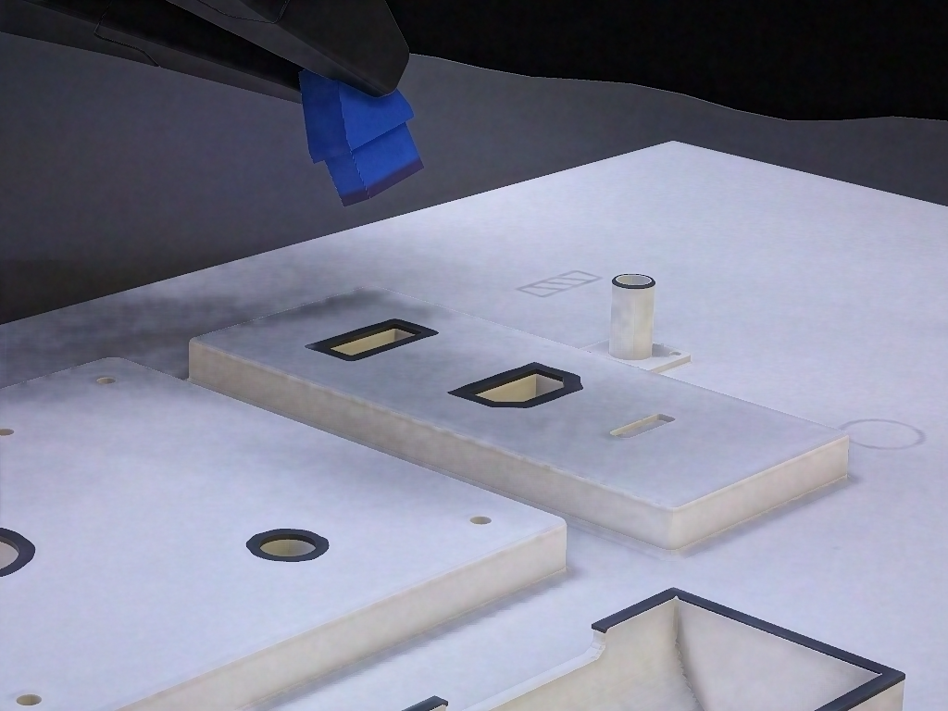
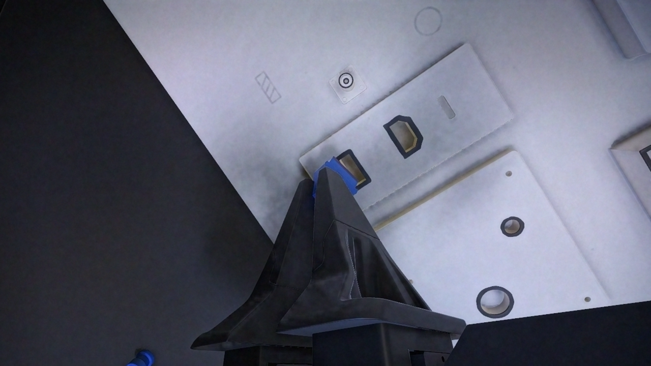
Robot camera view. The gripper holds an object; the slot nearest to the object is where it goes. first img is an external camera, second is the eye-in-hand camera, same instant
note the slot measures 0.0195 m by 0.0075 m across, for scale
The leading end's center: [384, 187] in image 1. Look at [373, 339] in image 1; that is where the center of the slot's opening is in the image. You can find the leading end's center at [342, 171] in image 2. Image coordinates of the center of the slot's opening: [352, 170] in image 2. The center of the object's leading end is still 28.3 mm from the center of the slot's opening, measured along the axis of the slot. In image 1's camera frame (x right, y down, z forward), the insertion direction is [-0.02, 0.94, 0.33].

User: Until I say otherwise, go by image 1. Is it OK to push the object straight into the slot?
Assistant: Not yet. Tilt the object's tail end 23 degrees right and 9 degrees to the near side, pivoting on its leading end. Turn it 10 degrees clockwise, as seen from its tail end. Shift the object 1.7 mm left and 4.5 mm to the near side. Then slide it straight in.
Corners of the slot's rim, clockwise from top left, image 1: [322, 346], [395, 323], [423, 332], [351, 355]
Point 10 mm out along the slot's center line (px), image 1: [374, 288]
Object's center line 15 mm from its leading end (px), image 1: [353, 112]
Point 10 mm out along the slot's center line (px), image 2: [351, 172]
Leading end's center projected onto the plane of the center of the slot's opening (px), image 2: [346, 165]
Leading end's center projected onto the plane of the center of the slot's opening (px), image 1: [382, 331]
